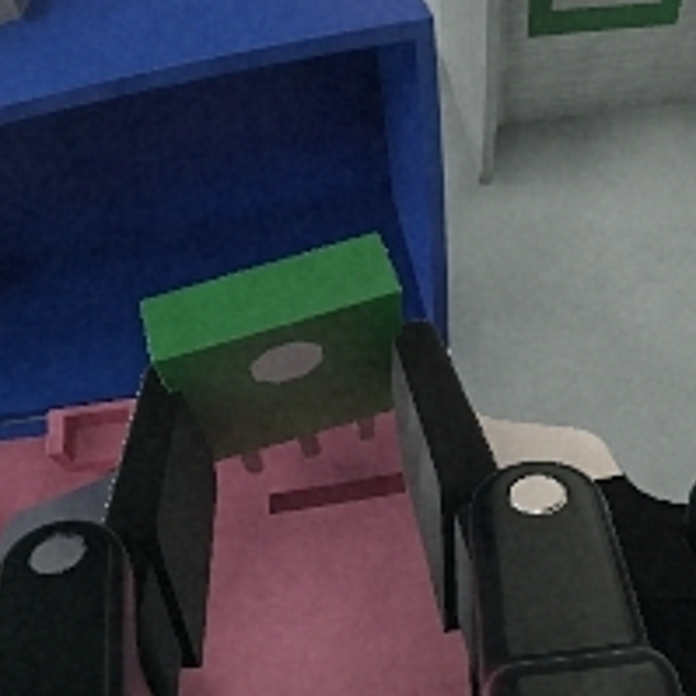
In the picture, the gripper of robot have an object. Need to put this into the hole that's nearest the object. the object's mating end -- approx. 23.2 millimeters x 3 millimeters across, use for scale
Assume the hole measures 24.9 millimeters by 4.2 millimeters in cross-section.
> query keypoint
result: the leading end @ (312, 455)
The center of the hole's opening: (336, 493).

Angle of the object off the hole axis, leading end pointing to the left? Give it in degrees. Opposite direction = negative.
1
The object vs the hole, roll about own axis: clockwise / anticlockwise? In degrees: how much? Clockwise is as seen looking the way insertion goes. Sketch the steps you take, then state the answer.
Across its leading end, its midline runs from (253, 472) to (371, 437)
Matched to the hole, that would run from (251, 464) to (373, 445)
So it's rolled about 8° anticlockwise
Final answer: Anticlockwise, 8 degrees
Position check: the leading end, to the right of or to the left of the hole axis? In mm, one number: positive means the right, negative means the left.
-2.1
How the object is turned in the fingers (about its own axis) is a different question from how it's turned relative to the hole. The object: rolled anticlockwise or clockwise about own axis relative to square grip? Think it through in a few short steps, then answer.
Across its leading end, its midline runs from (253, 472) to (371, 437)
Square in the fingers, that would run from (251, 463) to (373, 446)
So it's rolled about 9° anticlockwise
Final answer: Anticlockwise
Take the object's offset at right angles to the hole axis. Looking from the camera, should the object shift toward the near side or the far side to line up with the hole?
Near side
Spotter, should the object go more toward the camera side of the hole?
Yes
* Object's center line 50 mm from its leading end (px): (272, 312)
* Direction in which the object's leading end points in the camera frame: [0.15, 0.56, 0.81]
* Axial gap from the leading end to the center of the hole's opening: 6.8 mm
